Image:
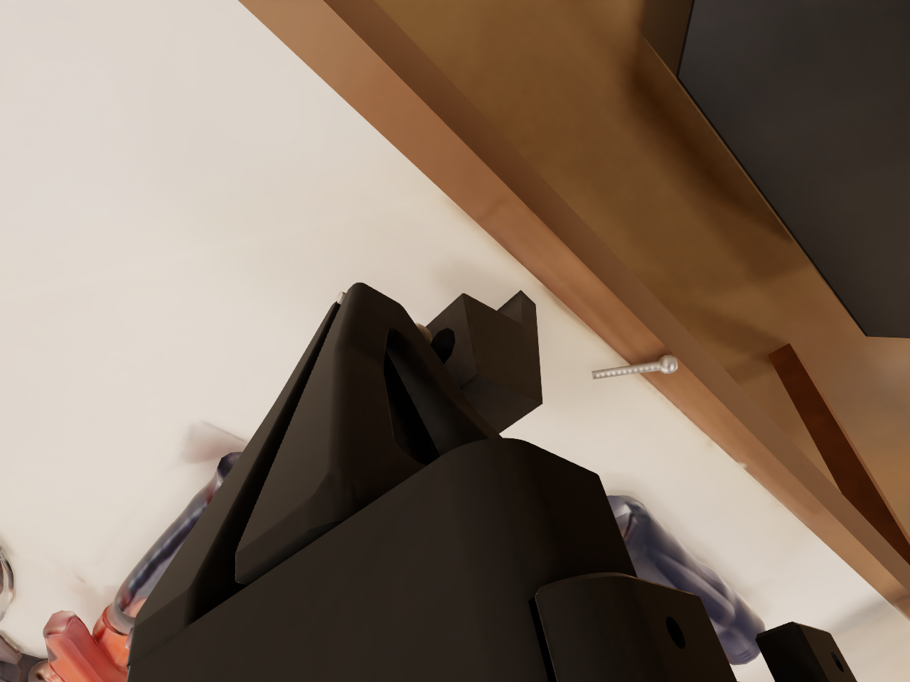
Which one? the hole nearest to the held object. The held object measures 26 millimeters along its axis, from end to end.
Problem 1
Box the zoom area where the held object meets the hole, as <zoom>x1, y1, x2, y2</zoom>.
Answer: <zoom>390, 300, 490, 400</zoom>
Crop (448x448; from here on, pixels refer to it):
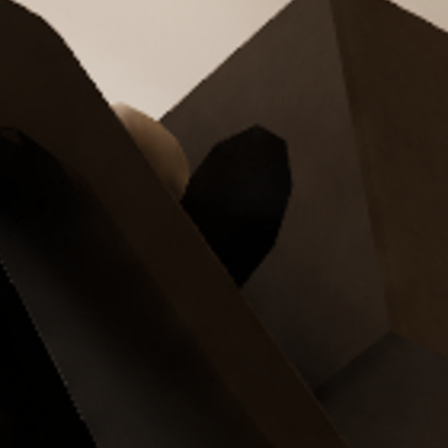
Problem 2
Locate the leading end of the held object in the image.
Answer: (167, 187)
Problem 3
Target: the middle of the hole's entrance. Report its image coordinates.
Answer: (226, 216)
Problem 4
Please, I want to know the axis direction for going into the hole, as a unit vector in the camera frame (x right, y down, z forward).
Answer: [0.75, 0.36, 0.55]
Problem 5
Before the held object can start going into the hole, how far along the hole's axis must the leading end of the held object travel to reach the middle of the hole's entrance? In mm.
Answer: 3 mm
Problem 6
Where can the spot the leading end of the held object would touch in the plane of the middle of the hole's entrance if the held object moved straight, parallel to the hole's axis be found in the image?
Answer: (202, 203)
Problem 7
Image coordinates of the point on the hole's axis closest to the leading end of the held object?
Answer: (191, 200)
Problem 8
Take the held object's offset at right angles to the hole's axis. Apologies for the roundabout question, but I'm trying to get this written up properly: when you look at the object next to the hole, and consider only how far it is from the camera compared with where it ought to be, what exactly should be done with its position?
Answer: Move it closer to the camera
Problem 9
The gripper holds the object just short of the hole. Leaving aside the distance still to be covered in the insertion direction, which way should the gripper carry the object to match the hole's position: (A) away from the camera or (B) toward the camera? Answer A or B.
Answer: B
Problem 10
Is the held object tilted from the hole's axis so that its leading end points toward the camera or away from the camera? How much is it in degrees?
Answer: toward, 0.6 deg
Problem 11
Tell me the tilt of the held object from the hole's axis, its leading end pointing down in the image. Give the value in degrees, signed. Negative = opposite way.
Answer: 0.8
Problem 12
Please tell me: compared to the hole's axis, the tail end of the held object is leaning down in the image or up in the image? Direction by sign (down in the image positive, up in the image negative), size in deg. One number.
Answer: -0.8
